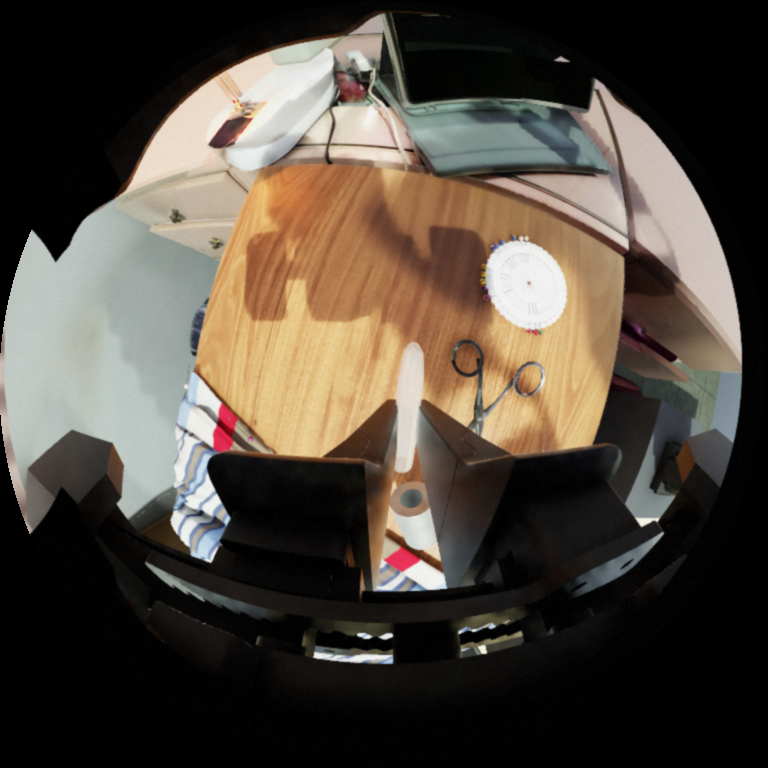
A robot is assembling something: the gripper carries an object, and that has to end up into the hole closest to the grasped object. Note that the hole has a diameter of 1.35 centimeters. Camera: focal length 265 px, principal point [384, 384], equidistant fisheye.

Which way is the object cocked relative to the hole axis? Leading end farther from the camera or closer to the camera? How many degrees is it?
12° farther

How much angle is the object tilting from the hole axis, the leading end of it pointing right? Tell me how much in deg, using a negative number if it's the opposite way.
-13

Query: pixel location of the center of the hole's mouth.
[411, 498]

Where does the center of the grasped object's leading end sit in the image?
[401, 463]

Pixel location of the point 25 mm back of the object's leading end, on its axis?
[405, 431]

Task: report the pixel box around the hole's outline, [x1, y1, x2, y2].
[399, 489, 423, 508]

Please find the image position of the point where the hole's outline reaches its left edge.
[400, 501]

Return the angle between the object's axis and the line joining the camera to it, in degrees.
33

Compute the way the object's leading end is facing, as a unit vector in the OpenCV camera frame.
[-0.01, 0.77, 0.64]

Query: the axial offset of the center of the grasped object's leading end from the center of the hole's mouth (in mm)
30.9

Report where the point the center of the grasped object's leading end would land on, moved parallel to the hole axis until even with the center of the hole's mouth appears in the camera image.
[412, 498]

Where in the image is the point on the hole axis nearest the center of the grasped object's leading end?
[400, 464]

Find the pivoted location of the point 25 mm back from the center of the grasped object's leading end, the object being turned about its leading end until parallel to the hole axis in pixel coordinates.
[390, 426]
